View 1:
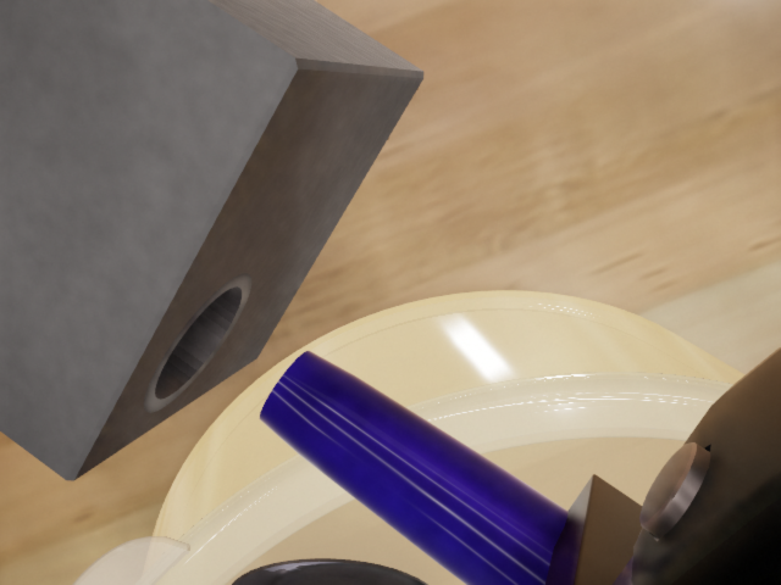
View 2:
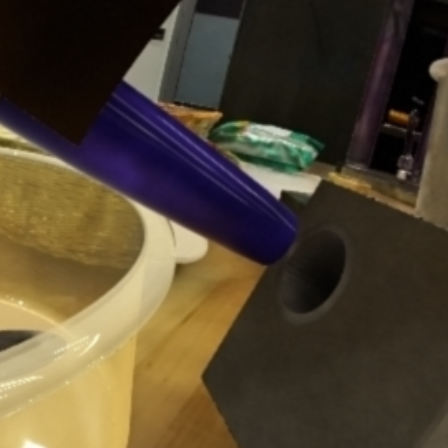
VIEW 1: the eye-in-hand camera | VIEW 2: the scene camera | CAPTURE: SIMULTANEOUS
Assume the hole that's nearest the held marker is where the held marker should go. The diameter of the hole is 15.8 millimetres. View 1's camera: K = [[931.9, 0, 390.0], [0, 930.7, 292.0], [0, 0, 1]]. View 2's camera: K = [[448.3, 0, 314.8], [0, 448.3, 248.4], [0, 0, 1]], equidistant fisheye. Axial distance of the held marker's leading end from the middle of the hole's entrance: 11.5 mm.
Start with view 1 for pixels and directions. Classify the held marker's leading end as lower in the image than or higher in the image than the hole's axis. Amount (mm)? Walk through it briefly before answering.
Leading end at (285, 385), hole at (200, 343)
Gap along the axis ≈ 11.5 mm
Pushed straight in, it lands at (203, 327)
Its miss has a component of 14.8 px toward the top of the picture
Scale that way ≈ 8.81 px/mm
Offset = 14.8 / 8.81 = 1.7 mm
So: higher, 1.7 mm
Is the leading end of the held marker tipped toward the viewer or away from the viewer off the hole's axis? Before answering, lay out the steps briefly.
If it were straight, the held marker would be seen about 82° from end-on
It's seen about 79° from end-on
Its tail end leans 82 - 79 = 3° toward the viewer, so its leading end points away from the viewer
So: away
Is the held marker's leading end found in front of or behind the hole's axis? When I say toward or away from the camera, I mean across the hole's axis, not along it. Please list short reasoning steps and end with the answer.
View 1: leading end at (285, 385), hole at (200, 343)
View 2: leading end at (275, 237), hole at (311, 271)
Let g be the gap along the axis, d the offset away from view 1's camera, and s the offset downward in view 1
s ≈ -1.7 mm
In view 1 it looks 10.4 mm out along the axis: 0.97 g + 0.24 d = 10.4
In view 2 it looks -1.8 mm across the axis (down is positive): 0.84 d - 0.54 s = -1.8
Solving: g = 11.5 mm, d = -3.2 mm
So: in front
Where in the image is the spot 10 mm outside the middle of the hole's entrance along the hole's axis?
(269, 392)
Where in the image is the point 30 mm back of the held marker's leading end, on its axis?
(510, 543)
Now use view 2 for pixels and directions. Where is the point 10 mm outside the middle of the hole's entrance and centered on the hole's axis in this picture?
(268, 247)
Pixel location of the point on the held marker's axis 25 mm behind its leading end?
(138, 150)
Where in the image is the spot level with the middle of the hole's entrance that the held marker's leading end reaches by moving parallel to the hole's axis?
(326, 267)
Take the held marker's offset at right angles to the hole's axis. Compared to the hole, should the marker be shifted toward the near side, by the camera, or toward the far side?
Toward the far side, 3.1 mm.
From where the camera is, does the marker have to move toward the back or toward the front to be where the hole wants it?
back
